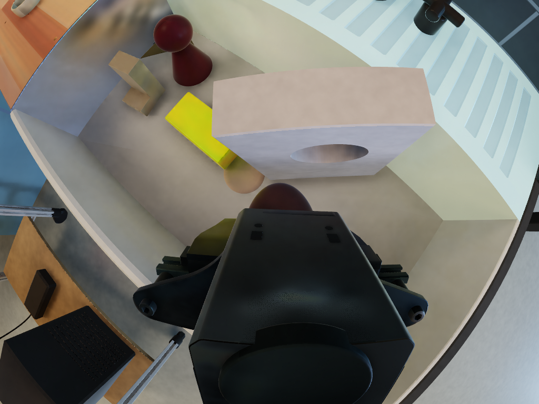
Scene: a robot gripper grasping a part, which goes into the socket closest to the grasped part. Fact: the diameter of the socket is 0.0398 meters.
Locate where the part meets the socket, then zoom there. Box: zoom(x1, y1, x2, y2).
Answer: zoom(150, 50, 410, 310)
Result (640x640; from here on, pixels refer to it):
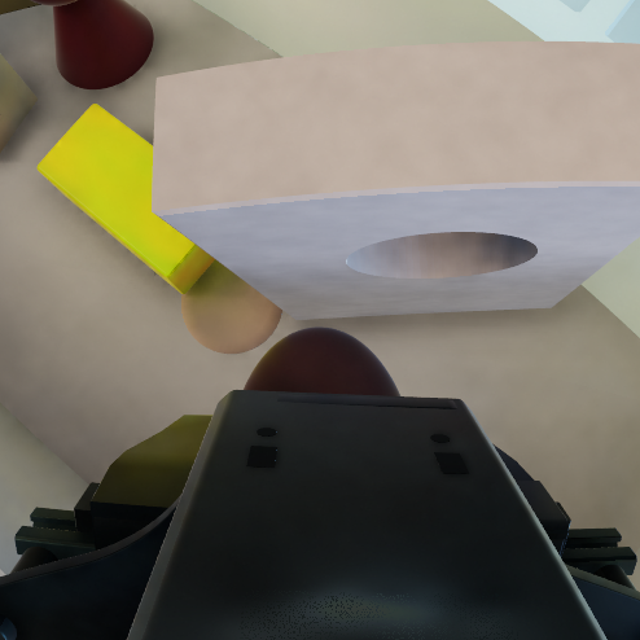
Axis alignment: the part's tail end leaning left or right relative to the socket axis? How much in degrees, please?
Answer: 2° right
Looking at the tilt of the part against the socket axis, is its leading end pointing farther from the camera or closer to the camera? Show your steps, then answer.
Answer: If it were straight, the part would be seen about 83° from end-on
It's seen about 68° from end-on
Its tail end leans 83 - 68 = 15° closer to the camera, so its leading end points farther from the camera
Final answer: farther
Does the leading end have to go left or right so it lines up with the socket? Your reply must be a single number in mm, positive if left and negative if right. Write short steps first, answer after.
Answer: Leading end at [317, 331], socket at [442, 258]
Gap along the axis ≈ 13.2 mm
Pushed straight in, it lands at [314, 271]
Its miss has a component of 128.2 px left
Scale that way ≈ 4.7 px/mm
Offset = 128.2 / 4.7 = 27.3 mm
Final answer: -27.3
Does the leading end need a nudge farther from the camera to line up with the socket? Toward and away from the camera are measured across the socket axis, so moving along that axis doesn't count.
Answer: no
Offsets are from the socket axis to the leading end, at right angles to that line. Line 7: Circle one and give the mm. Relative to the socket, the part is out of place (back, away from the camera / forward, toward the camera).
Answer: Back, away from the camera, 7.0 mm
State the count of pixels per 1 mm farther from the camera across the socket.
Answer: 1.2
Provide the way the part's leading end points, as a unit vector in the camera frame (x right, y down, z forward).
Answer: [-0.02, -0.95, 0.32]
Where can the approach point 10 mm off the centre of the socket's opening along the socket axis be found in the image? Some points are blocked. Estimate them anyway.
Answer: [445, 305]
